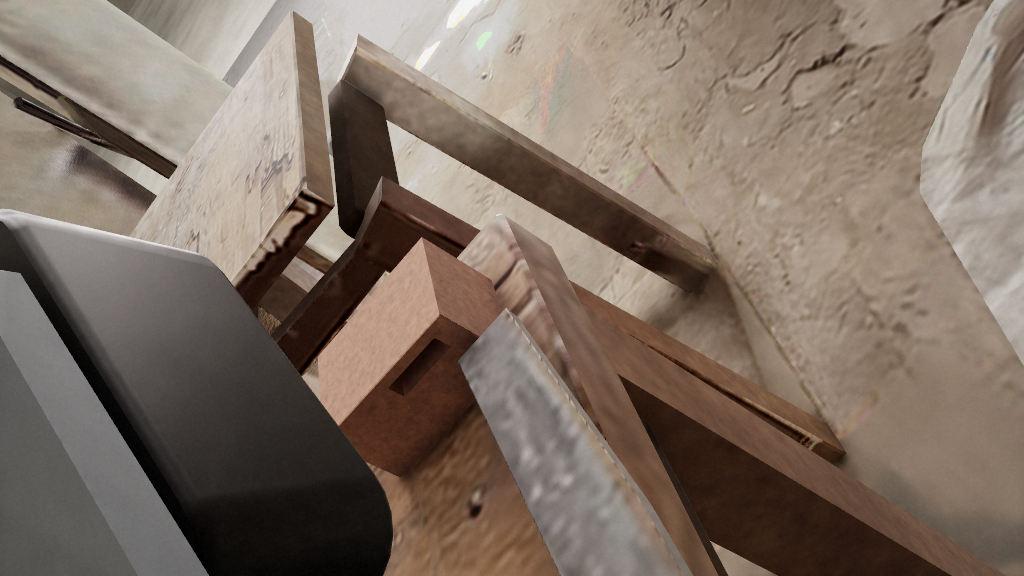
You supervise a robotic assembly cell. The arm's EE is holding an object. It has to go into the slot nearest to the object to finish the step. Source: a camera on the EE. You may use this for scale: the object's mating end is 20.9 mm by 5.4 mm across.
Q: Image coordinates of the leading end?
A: (487, 336)

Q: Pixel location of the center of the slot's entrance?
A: (419, 367)

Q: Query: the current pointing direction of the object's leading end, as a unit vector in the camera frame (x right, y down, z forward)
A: [-0.29, -0.43, 0.85]

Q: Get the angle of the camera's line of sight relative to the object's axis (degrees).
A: 33

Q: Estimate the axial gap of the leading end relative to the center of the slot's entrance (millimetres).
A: 2.6

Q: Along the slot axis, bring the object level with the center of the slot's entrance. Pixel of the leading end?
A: (486, 331)

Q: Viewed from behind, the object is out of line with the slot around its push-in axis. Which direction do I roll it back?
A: Counterclockwise

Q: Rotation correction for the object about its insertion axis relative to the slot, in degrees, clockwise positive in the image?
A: -8

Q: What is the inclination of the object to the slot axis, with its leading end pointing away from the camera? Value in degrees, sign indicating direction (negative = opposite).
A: 7

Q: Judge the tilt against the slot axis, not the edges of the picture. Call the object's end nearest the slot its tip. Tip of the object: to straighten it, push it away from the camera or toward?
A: Toward

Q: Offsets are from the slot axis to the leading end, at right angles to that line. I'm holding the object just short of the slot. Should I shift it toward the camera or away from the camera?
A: I should shift it away from the camera.

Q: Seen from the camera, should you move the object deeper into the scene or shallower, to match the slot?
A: Deeper

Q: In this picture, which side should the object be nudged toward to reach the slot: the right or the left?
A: It should be nudged toward the left.

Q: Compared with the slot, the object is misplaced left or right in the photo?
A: Right
